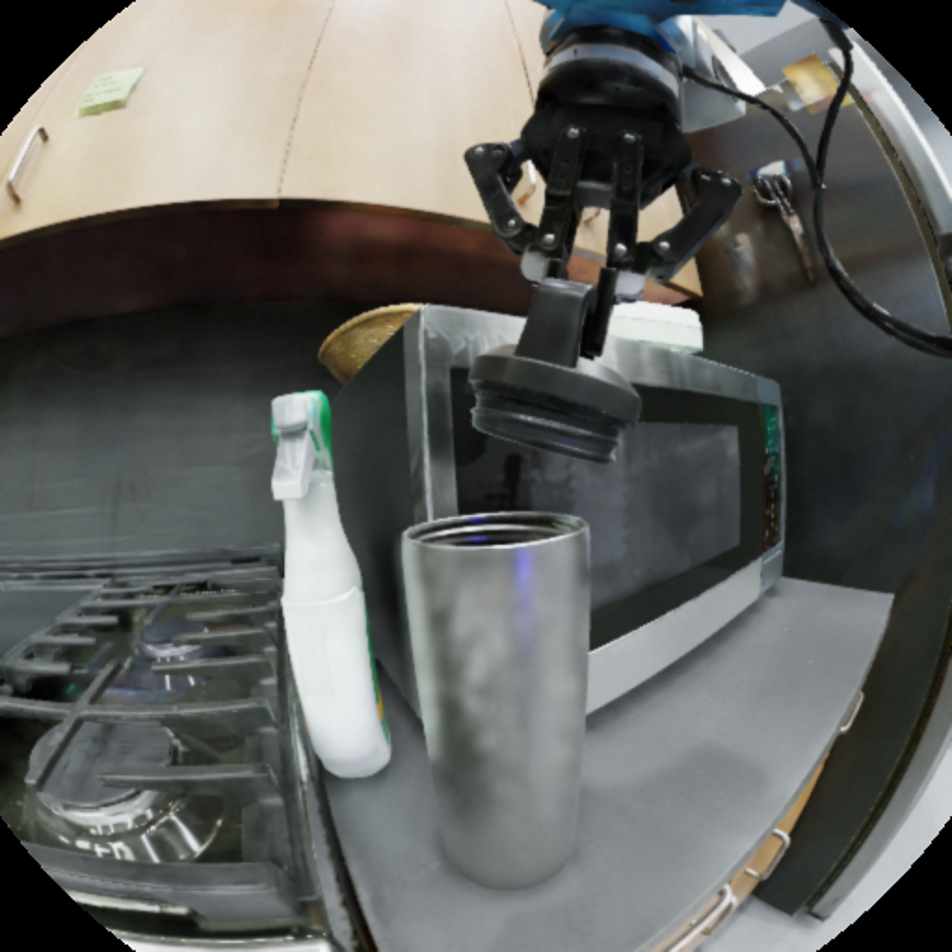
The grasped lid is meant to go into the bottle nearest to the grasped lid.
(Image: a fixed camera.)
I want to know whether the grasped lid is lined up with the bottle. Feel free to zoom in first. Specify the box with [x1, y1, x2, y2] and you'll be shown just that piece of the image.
[290, 250, 690, 650]
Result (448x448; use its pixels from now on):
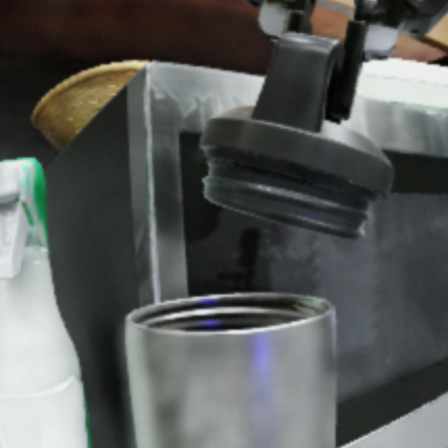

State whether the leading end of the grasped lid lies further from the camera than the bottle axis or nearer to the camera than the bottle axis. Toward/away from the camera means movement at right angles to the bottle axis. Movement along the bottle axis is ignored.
further

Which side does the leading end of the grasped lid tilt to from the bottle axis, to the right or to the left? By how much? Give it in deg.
left, 19°

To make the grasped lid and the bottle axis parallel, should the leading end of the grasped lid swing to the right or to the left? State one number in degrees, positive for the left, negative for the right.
-19

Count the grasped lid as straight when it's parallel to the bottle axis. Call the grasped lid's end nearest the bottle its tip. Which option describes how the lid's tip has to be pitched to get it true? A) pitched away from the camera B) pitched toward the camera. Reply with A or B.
B

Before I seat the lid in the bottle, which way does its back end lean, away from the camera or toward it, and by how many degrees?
Toward the camera, by 5 degrees.

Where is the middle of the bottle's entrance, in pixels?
[230, 309]

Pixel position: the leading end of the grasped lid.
[280, 220]

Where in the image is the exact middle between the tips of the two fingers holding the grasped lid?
[312, 108]

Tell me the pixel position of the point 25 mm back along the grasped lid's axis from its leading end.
[297, 157]

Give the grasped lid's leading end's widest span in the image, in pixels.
160 px

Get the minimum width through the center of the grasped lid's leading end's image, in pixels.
7 px

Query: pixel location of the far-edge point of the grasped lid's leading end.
[278, 216]

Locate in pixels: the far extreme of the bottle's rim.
[234, 295]

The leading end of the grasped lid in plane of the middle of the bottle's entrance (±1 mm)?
no

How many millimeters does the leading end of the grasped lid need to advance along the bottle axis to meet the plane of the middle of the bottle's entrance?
31.0 mm

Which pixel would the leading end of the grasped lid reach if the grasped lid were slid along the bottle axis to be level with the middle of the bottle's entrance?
[285, 299]

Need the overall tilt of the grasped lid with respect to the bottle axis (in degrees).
19°
